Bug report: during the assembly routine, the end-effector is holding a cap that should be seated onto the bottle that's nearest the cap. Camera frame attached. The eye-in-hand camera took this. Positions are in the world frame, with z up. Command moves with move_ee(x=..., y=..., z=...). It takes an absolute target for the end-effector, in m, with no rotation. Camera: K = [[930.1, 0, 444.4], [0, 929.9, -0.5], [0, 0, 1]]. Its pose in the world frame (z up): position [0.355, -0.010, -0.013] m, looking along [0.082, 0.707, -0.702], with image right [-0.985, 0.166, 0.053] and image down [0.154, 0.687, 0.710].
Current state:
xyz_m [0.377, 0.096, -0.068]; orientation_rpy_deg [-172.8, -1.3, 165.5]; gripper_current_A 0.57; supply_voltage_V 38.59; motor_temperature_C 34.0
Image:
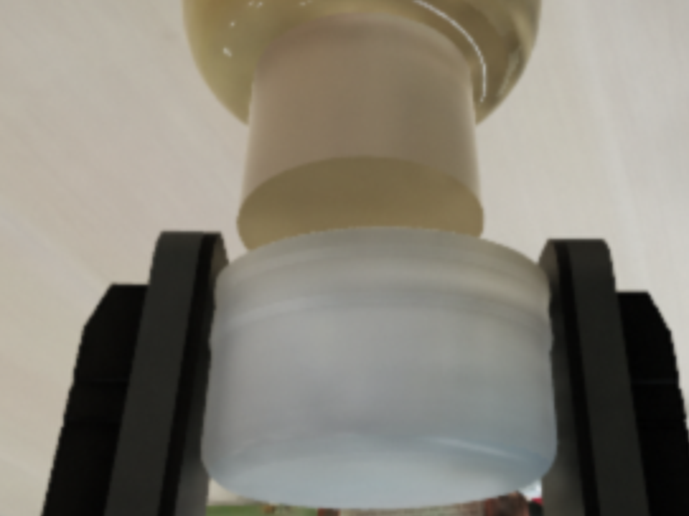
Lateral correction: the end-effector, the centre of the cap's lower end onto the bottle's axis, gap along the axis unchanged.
move_ee(x=0.382, y=0.105, z=-0.068)

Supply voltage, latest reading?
38.59 V

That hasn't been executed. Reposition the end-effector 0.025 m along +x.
move_ee(x=0.402, y=0.096, z=-0.068)
